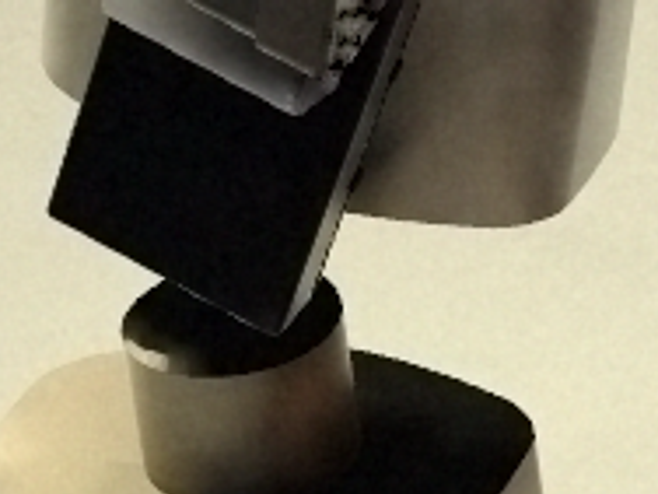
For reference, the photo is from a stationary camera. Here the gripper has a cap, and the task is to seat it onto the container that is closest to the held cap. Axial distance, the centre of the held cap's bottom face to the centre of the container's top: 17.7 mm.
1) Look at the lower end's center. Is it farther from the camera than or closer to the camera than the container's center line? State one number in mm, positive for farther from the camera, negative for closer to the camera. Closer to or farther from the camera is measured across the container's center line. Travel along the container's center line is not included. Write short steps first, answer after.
Lower end at (329, 88), container at (230, 316)
Gap along the axis ≈ 17.7 mm
Pushed straight on, it lands at (358, 277)
Its miss has a component of 18.6 px farther from the camera
Scale that way ≈ 6.45 px/mm
Offset = 18.6 / 6.45 = 2.9 mm
Answer: 2.9

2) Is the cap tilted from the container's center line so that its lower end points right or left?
Left

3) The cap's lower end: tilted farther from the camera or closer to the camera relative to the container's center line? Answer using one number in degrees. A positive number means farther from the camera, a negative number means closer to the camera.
7
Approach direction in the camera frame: [0.12, 0.80, 0.58]
